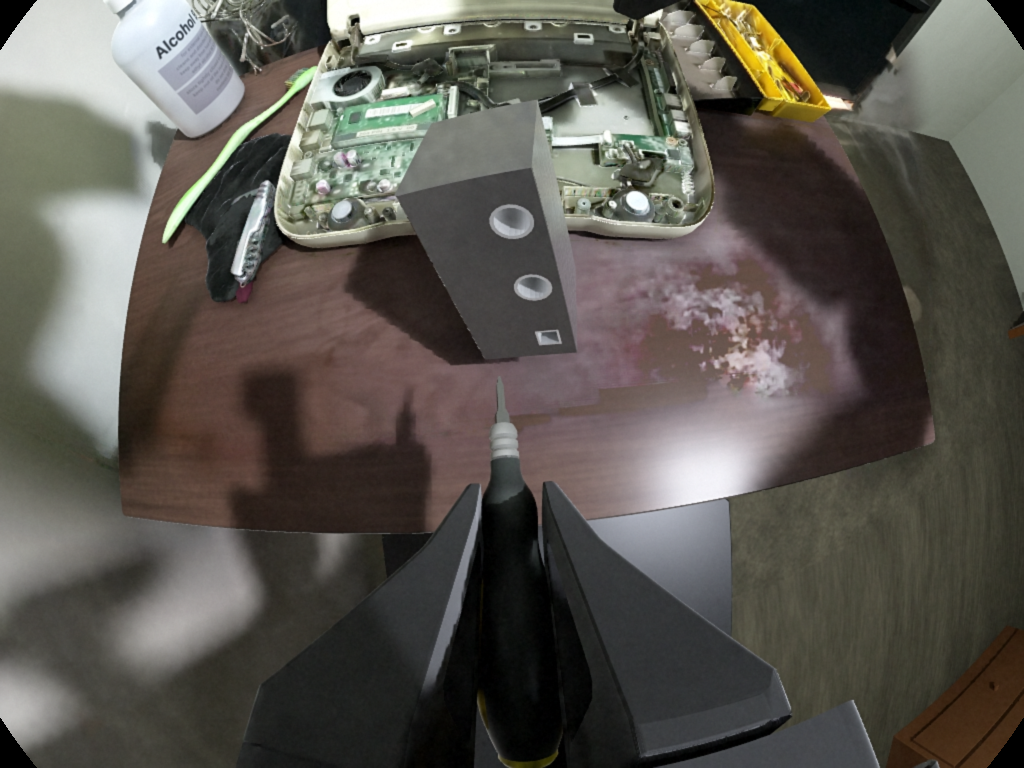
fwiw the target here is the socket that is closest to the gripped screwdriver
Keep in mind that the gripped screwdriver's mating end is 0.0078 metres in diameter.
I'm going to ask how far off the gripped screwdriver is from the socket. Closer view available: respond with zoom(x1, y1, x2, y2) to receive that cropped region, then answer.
zoom(400, 250, 680, 530)
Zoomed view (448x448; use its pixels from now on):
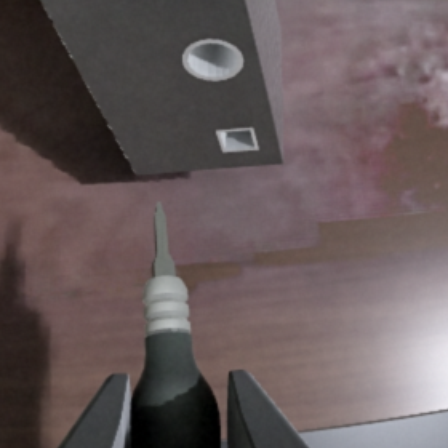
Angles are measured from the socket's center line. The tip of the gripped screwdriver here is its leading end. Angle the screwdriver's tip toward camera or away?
away
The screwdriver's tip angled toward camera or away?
toward
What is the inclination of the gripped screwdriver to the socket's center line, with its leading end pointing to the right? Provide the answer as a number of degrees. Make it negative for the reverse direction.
-9
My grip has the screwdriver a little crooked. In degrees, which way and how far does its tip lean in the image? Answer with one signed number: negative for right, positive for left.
9°
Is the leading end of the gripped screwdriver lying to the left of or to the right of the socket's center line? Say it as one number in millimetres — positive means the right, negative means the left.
-8.0
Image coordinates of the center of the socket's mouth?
(212,60)
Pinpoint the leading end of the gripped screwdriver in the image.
(158,202)
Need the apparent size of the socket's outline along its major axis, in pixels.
50 px
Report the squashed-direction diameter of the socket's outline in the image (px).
34 px
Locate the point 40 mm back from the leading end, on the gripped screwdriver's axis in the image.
(174,426)
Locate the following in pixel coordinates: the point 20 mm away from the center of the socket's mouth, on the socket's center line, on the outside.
(207,137)
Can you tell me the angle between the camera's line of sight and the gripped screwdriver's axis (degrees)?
65°
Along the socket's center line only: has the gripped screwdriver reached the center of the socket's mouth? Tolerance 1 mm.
No
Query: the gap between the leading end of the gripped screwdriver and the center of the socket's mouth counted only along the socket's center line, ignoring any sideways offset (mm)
35.0 mm
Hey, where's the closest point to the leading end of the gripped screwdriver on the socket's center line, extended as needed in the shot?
(203,204)
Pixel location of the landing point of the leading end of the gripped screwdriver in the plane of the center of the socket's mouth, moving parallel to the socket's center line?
(174,59)
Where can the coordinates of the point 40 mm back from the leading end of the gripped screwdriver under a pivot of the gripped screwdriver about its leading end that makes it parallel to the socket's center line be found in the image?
(135,422)
